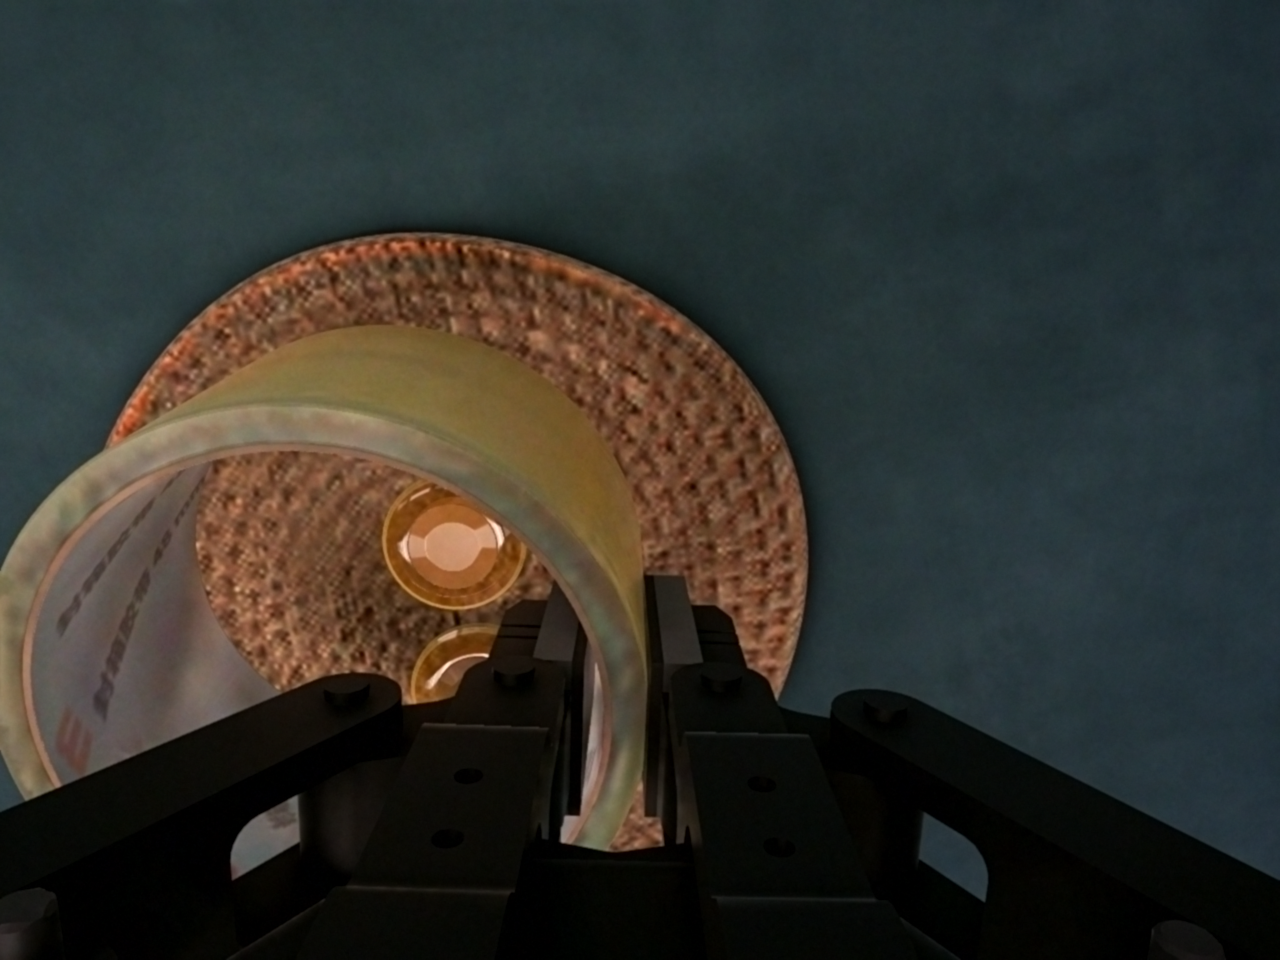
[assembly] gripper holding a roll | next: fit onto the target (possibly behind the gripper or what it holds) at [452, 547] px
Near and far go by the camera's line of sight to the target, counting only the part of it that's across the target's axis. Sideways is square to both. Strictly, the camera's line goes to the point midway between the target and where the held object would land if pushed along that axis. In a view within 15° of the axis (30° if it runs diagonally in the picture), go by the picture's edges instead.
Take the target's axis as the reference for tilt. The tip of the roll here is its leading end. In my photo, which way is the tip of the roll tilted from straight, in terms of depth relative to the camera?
Toward the camera

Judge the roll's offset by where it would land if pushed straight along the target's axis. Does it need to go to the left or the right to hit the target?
right

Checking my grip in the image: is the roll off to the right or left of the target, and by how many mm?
Left, 7 mm
